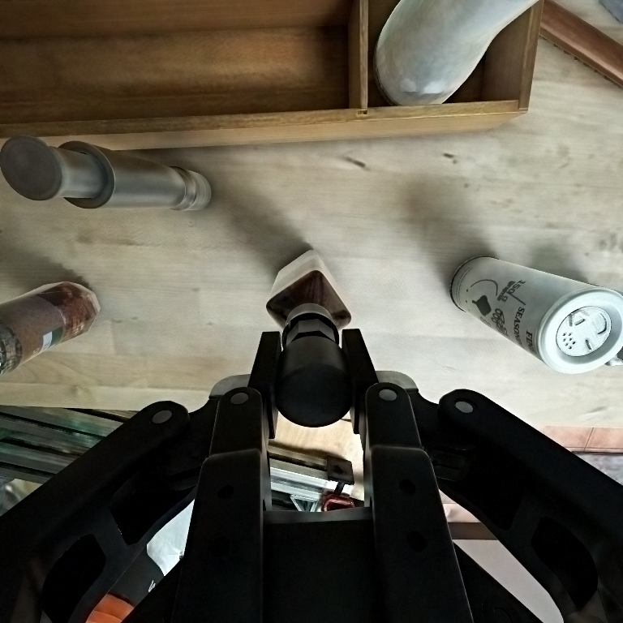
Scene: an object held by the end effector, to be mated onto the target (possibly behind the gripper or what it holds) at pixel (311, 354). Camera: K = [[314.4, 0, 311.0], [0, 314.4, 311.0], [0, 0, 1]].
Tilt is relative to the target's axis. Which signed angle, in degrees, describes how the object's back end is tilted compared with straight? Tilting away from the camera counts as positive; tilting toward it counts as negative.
+7°
